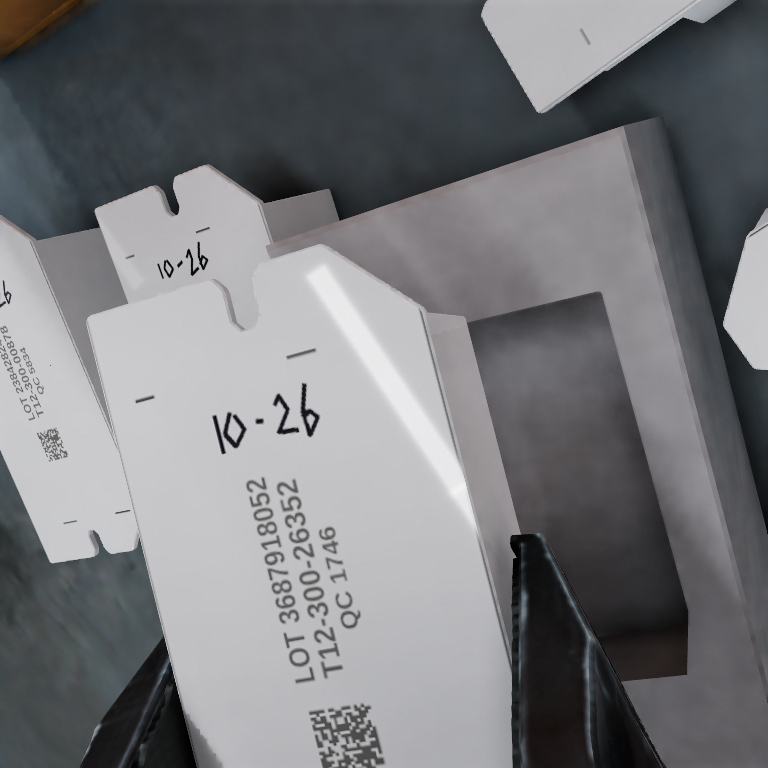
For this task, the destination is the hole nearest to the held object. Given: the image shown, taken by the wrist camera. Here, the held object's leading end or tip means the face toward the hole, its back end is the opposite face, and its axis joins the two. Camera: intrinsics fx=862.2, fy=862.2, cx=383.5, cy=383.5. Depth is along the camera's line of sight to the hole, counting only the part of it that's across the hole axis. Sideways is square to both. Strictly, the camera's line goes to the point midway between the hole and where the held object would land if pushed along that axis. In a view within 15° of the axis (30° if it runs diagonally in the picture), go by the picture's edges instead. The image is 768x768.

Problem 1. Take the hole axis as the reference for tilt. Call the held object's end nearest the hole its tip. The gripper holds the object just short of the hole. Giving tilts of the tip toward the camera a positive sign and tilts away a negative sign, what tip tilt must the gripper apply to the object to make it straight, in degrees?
+19°

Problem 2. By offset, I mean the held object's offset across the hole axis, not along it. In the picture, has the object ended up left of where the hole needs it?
Yes
